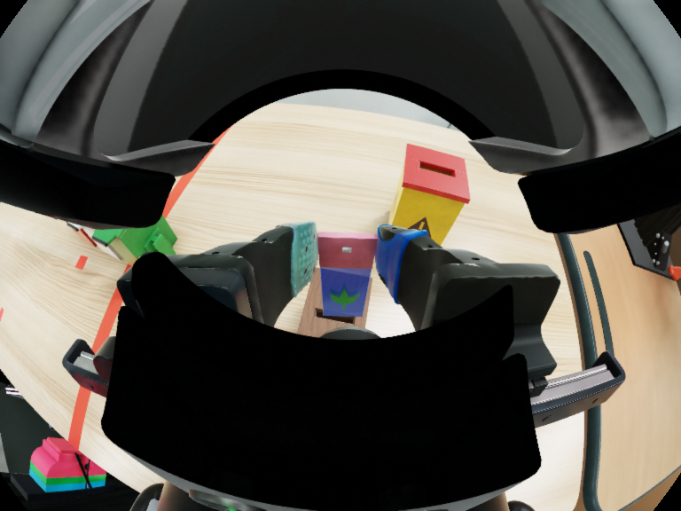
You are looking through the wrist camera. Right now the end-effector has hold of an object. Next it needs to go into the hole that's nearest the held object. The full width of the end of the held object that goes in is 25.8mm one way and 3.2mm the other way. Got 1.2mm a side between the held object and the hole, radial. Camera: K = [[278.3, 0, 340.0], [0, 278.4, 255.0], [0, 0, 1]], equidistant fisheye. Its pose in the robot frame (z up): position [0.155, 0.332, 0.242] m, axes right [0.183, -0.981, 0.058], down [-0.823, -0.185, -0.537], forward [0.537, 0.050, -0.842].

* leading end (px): [343, 314]
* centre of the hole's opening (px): [334, 316]
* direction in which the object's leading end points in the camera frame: [-0.02, 0.62, 0.78]
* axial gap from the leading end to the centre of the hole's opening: 15.8 mm
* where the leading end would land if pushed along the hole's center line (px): [341, 322]

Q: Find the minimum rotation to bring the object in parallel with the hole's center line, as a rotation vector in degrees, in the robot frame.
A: [3, -6, 0]

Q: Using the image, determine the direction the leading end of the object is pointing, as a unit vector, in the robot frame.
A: [-0.10, -0.06, -0.99]

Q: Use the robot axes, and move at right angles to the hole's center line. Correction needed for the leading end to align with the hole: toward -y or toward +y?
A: +y

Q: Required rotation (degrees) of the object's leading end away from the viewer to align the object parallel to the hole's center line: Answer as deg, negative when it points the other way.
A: 6

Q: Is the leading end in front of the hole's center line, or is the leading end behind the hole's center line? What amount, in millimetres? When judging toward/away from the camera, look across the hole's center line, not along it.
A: in front, 3.4 mm

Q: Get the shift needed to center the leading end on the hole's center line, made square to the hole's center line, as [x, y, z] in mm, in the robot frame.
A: [3.1, 5.7, 0.0]

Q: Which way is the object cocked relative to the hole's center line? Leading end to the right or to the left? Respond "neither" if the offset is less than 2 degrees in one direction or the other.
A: right

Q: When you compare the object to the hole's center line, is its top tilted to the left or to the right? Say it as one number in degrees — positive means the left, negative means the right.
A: 3

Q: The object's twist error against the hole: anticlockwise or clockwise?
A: The twist error is anticlockwise.
